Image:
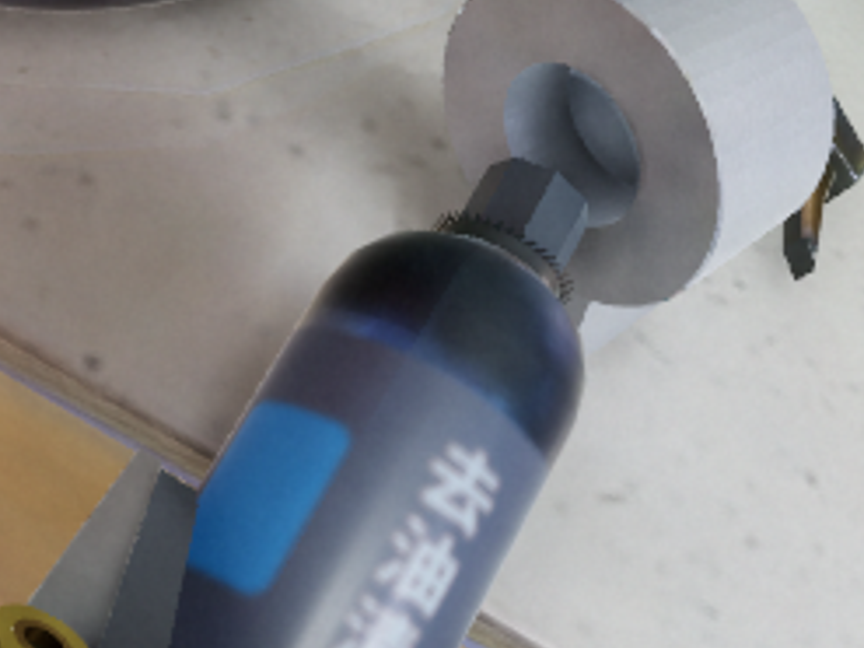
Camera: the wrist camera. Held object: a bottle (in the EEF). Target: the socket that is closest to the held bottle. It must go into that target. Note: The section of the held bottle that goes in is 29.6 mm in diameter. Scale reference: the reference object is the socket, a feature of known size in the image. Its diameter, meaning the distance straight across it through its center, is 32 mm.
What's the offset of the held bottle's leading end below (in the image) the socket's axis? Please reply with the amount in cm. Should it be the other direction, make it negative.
0.52
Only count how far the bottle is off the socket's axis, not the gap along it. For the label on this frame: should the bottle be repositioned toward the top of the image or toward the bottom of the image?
Top
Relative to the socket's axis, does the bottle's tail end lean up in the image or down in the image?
Down
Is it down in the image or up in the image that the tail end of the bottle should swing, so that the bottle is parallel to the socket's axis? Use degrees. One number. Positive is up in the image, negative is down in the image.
26.2
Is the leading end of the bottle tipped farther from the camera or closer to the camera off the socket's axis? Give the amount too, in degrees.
Closer, 4.8°
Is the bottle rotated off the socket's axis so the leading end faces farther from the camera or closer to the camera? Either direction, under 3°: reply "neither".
Closer
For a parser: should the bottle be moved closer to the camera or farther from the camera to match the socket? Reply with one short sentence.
It should be moved closer to the camera.
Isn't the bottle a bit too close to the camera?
No
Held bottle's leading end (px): (538, 195)
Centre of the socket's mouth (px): (569, 145)
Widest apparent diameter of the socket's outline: 177 px
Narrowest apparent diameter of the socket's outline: 117 px
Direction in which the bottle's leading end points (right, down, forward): [0.49, -0.86, 0.14]
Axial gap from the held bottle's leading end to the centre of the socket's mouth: 0.58 cm
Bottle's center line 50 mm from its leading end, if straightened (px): (328, 316)
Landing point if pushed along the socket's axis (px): (559, 183)
